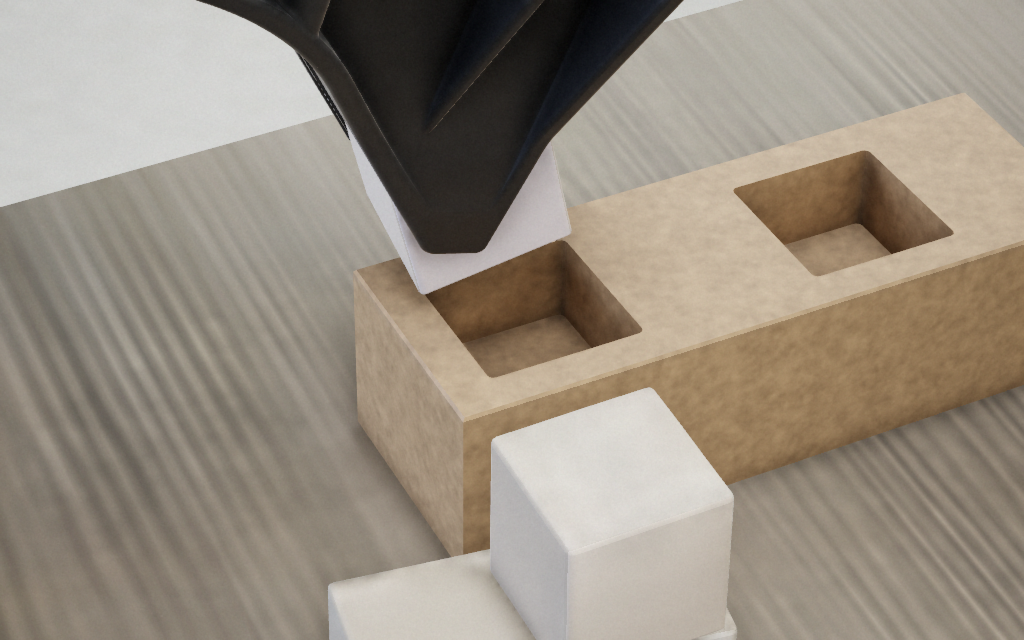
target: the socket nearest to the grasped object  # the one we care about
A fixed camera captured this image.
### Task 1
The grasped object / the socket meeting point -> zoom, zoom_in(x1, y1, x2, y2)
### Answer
zoom_in(120, 0, 670, 550)
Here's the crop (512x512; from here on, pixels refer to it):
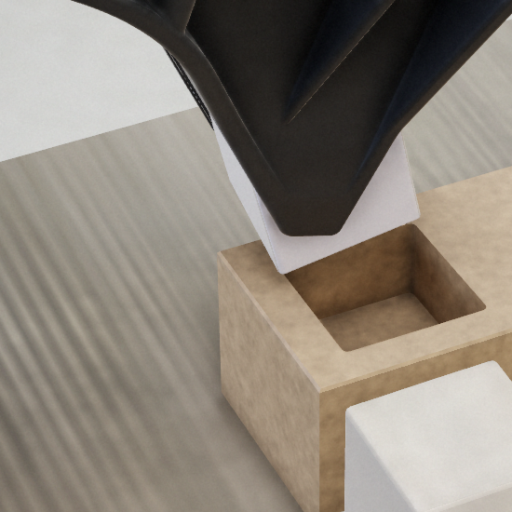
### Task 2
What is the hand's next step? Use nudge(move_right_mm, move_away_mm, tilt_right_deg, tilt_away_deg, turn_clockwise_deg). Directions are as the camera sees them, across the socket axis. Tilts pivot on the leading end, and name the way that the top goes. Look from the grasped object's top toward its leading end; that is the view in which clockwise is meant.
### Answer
nudge(11.0, -16.5, 10, 11, -6)
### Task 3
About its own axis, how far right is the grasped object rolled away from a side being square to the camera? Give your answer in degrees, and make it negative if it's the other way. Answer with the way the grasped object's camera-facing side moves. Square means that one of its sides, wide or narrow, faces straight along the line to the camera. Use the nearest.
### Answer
10
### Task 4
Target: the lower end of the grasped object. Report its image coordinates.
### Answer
(323, 197)
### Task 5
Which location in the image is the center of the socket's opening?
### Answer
(380, 285)
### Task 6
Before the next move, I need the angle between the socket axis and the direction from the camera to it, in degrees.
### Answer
51
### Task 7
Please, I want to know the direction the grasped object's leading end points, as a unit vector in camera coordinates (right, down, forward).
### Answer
[0.17, 0.63, 0.76]
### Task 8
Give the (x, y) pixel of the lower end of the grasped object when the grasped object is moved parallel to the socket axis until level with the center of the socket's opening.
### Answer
(323, 232)
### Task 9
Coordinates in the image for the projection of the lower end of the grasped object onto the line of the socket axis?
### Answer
(381, 250)
